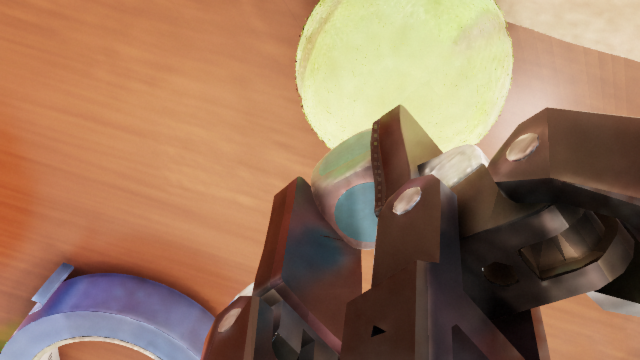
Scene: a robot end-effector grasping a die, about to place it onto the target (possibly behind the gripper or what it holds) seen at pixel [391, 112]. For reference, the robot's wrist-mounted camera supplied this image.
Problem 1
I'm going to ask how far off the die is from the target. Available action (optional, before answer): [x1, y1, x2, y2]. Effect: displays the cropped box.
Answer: [260, 20, 500, 260]
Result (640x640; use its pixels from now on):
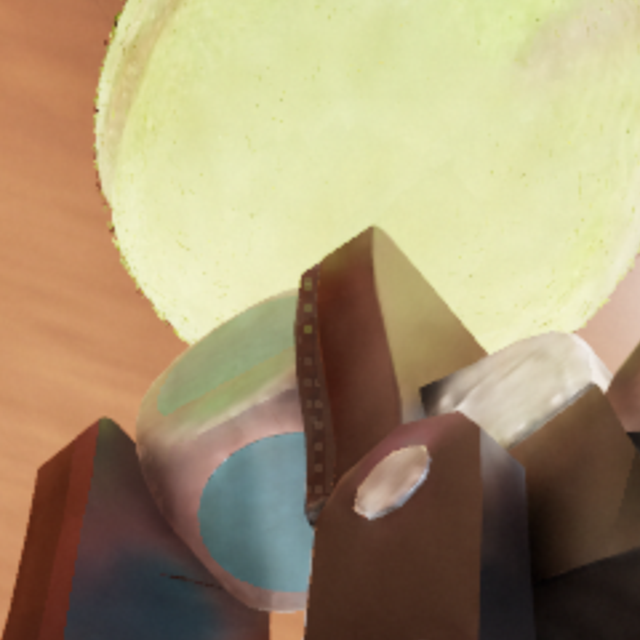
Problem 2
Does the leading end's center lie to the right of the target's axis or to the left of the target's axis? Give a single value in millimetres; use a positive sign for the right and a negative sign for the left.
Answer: -1.5
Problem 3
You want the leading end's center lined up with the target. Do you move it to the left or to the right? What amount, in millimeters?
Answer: 1.5 mm right
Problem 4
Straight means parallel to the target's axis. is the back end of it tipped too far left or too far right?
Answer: right
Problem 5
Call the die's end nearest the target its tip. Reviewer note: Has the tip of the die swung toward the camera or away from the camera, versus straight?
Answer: The tip has swung 5° away from the camera.
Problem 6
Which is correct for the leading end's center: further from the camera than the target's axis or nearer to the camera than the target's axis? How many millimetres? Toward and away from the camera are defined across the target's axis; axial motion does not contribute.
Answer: 1.7 mm nearer
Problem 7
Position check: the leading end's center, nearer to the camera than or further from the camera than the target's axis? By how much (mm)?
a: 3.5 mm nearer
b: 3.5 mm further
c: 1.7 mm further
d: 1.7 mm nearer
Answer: d
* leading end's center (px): (304, 387)
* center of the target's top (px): (351, 247)
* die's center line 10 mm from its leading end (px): (300, 440)
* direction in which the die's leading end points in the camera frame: [0.10, -0.45, 0.89]
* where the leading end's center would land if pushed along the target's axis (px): (339, 229)
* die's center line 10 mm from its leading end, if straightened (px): (290, 448)
